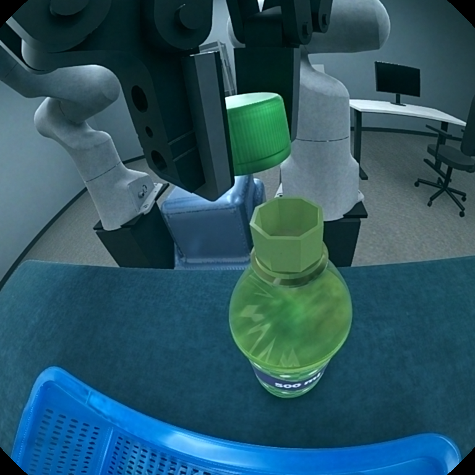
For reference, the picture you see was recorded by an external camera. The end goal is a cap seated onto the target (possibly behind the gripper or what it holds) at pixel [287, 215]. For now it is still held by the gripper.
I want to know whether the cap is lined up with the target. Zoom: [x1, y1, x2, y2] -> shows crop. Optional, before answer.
[140, 70, 350, 280]
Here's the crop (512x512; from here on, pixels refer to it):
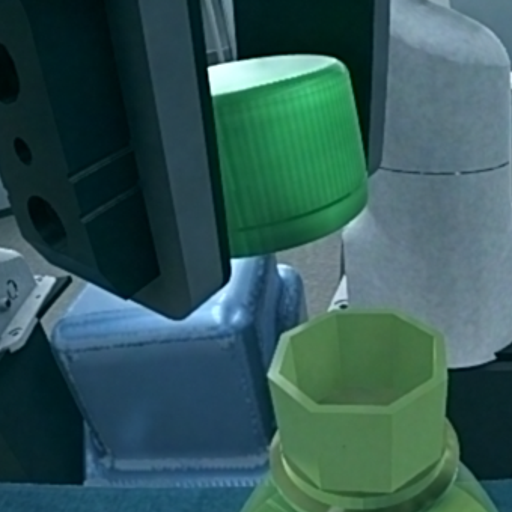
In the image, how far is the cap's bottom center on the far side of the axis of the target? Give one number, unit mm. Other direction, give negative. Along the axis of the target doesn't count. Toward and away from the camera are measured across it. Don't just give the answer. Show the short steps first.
Bottom at (255, 205), target at (360, 355)
Gap along the axis ≈ 18.7 mm
Pushed straight on, it lands at (277, 320)
Its miss has a component of 44.8 px farther from the camera
Scale that way ≈ 3.87 px/mm
Offset = 44.8 / 3.87 = 11.6 mm
Final answer: 11.6
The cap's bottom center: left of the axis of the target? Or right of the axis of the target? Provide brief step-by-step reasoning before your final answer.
Bottom at (255, 205), target at (360, 355)
Gap along the axis ≈ 18.7 mm
Pushed straight on, it lands at (277, 320)
Its miss has a component of 78.3 px left
Scale that way ≈ 6.98 px/mm
Offset = 78.3 / 6.98 = 11.2 mm
Final answer: Left
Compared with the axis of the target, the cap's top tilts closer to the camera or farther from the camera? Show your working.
Bottom at (255, 205)
10 mm back along its center line: (240, 137)
If it were straight, that would be at (241, 136)
The difference has a component of 1.0 px closer to the camera
At about 1.57 px/mm, that's 1.0 / 1.57 = 0.6 mm
Its top leans asin(0.6 / 10) = 3° that way, so its bottom points farther from the camera
Final answer: Closer
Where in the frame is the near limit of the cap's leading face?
(254, 258)
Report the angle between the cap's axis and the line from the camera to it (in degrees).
68°
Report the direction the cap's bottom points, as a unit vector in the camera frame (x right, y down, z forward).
[0.20, 0.70, 0.68]
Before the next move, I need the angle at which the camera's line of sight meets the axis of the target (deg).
54°
